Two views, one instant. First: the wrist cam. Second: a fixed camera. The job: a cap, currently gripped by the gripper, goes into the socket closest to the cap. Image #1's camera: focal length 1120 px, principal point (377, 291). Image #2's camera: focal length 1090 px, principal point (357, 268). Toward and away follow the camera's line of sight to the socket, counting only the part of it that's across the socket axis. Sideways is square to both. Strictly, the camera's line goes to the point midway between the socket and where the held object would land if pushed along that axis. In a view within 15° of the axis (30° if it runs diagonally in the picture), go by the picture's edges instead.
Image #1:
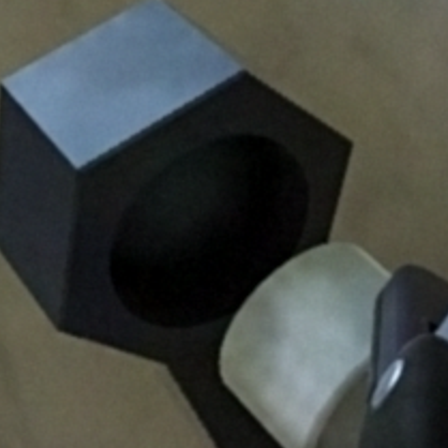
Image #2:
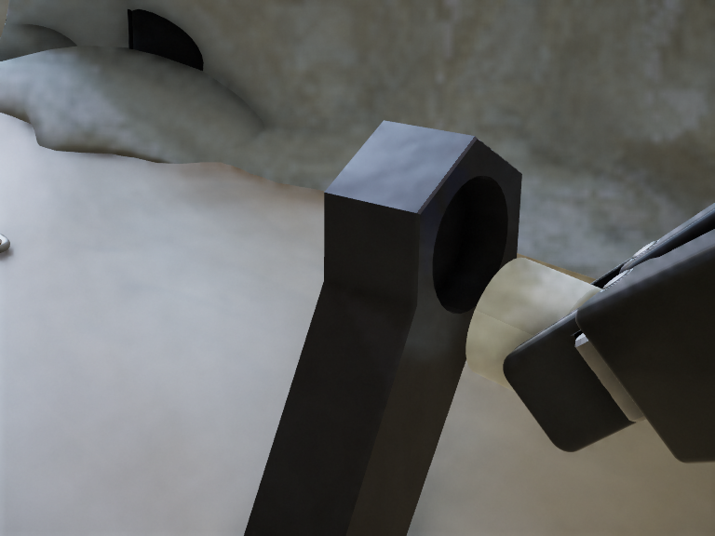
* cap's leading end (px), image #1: (298, 320)
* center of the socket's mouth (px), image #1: (214, 235)
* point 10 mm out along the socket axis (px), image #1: (253, 276)
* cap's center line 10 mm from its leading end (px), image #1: (345, 366)
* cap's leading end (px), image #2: (501, 316)
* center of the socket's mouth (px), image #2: (471, 245)
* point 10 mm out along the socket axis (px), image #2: (513, 255)
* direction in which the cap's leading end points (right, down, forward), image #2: [-0.77, -0.35, 0.53]
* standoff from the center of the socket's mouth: 9.9 mm
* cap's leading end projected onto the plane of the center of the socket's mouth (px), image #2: (461, 305)
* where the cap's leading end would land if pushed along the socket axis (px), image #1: (260, 280)

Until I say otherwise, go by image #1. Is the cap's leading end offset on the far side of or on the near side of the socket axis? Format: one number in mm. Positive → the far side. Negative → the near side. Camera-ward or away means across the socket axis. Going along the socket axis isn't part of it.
13.0

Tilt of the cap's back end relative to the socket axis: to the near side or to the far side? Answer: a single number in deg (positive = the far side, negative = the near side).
7.9

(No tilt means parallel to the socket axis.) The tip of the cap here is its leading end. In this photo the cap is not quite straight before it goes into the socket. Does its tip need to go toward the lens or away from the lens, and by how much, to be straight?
Away from the lens, 7.9°

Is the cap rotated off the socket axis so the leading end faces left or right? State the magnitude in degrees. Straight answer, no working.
left, 1.1 degrees

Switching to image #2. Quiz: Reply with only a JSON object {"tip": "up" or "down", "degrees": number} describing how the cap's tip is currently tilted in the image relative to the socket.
{"tip": "up", "degrees": 7.7}

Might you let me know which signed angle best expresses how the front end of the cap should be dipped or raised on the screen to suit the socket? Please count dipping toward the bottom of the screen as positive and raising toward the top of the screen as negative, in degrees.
+7.7°
